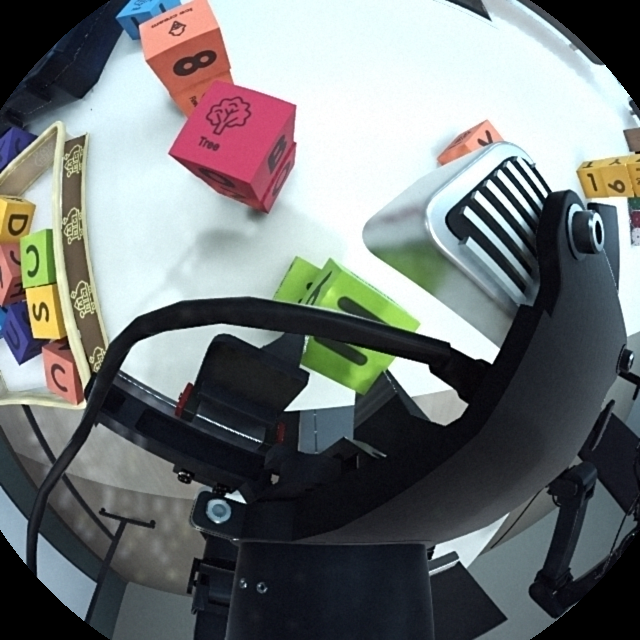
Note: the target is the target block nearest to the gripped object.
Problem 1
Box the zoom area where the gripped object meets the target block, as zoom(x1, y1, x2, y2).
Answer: zoom(200, 180, 440, 420)
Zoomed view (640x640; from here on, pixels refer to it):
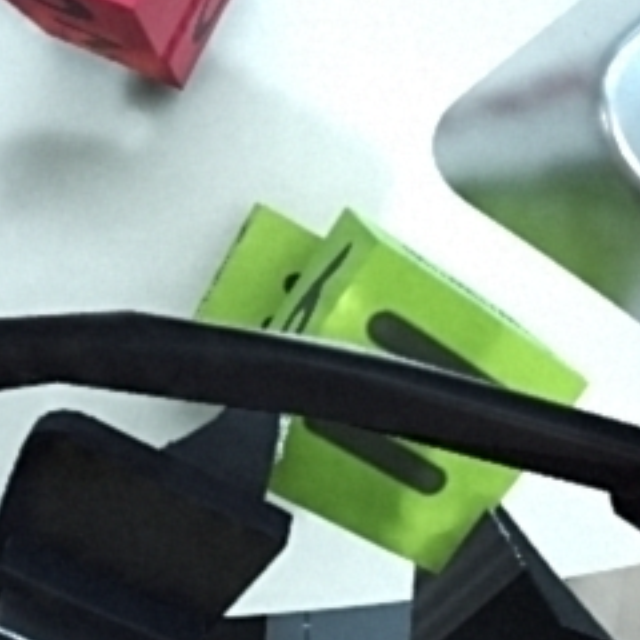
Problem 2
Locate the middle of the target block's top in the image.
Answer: (299, 336)
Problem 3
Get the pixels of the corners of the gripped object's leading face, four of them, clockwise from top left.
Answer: (345, 204), (509, 313), (398, 466), (236, 376)
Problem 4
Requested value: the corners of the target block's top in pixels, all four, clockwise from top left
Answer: (264, 201), (430, 300), (333, 459), (167, 373)
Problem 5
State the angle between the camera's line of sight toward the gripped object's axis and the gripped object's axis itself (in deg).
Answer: 20 degrees
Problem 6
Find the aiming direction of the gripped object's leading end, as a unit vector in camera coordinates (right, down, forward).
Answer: [-0.08, -0.35, 0.94]
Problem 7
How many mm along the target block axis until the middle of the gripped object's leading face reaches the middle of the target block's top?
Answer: Can't tell exactly from nearly end-on: probably 0 to 16 mm. A side view would help.
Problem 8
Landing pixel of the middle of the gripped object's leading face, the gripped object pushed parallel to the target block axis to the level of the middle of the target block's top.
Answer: (367, 336)
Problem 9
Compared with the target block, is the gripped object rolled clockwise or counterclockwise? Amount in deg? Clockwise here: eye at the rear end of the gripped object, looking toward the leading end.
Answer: Clockwise, 1 degree
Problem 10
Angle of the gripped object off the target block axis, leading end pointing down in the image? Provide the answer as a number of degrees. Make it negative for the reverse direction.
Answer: -6
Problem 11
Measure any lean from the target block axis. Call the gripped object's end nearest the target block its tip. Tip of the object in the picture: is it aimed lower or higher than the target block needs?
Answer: higher
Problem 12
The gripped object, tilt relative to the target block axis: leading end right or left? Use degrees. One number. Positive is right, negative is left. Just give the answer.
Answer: 3
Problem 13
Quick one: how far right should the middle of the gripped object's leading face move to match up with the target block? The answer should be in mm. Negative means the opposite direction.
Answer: -17.6
